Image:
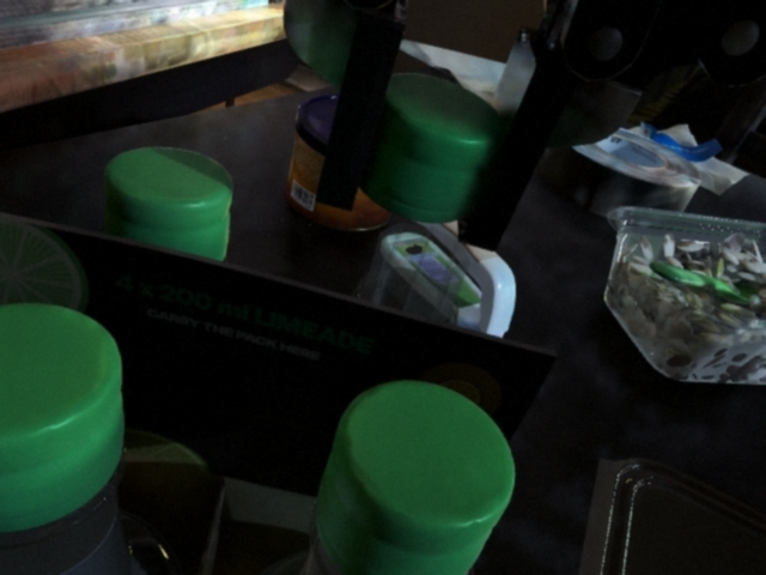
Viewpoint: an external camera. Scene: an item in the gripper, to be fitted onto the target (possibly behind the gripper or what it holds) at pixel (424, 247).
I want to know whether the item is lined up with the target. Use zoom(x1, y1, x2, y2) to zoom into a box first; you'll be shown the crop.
zoom(250, 80, 500, 330)
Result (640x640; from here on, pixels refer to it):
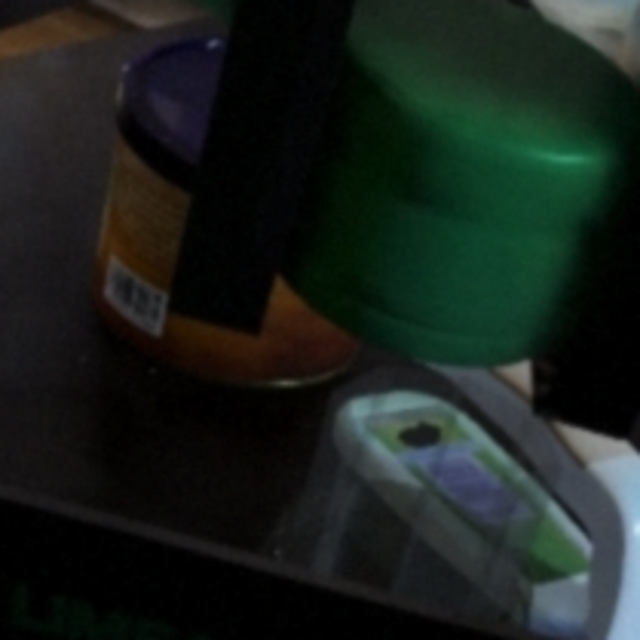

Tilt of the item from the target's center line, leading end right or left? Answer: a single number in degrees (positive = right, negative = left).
-3.5

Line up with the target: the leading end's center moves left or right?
right

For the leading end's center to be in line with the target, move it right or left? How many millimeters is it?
right, 6.3 mm

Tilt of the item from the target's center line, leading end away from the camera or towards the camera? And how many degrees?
away, 5.2 degrees

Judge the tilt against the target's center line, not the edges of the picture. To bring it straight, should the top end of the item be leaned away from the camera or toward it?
Lean it 5.2 degrees away from the camera.
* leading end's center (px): (415, 271)
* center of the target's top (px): (446, 429)
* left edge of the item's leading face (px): (267, 217)
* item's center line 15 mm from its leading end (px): (477, 102)
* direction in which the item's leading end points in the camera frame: [-0.27, 0.72, 0.64]
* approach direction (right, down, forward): [-0.23, 0.79, 0.57]

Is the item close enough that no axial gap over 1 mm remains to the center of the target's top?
no
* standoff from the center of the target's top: 12.7 mm
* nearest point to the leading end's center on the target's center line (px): (490, 296)
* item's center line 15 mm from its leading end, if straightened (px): (467, 92)
